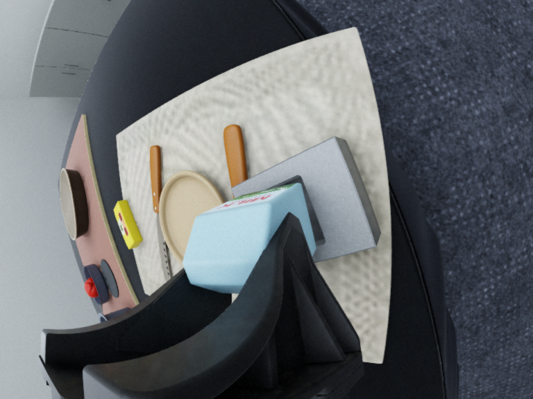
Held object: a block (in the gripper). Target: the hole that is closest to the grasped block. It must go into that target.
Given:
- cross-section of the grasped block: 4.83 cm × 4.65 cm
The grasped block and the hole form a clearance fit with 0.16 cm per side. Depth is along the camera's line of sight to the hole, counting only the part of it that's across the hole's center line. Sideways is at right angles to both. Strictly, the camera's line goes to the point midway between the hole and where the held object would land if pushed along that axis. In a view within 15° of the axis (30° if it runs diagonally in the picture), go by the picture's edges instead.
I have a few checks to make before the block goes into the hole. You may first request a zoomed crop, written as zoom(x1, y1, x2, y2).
zoom(160, 70, 400, 310)
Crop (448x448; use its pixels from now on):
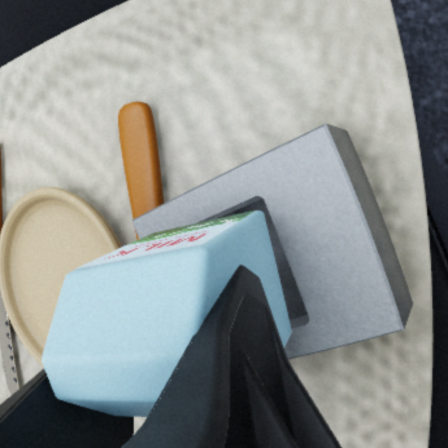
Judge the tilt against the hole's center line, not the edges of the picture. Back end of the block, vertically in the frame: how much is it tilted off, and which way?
8°, down
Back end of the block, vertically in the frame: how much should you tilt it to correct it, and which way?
8°, up
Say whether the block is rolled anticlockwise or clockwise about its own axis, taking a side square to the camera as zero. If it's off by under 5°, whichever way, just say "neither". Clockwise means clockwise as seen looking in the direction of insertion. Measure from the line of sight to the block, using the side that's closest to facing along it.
Clockwise
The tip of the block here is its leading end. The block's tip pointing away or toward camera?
away
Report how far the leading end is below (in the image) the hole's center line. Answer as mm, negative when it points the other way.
-0.3
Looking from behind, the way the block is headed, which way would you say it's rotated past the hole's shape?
Clockwise.
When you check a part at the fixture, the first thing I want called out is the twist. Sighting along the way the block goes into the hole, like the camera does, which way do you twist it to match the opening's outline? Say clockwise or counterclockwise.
counterclockwise
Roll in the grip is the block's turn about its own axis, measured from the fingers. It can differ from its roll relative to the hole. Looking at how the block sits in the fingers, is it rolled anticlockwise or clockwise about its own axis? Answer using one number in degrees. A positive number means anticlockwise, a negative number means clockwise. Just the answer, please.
-10
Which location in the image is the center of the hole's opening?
[232, 278]
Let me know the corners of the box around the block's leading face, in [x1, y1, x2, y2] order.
[152, 208, 293, 344]
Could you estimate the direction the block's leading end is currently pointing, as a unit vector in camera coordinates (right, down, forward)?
[0.38, -0.23, 0.89]
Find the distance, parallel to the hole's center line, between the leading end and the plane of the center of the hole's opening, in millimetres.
8.3 mm
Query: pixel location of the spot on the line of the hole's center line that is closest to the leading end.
[221, 283]
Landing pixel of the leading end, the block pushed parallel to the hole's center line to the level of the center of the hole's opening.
[231, 277]
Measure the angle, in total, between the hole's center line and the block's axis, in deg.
10
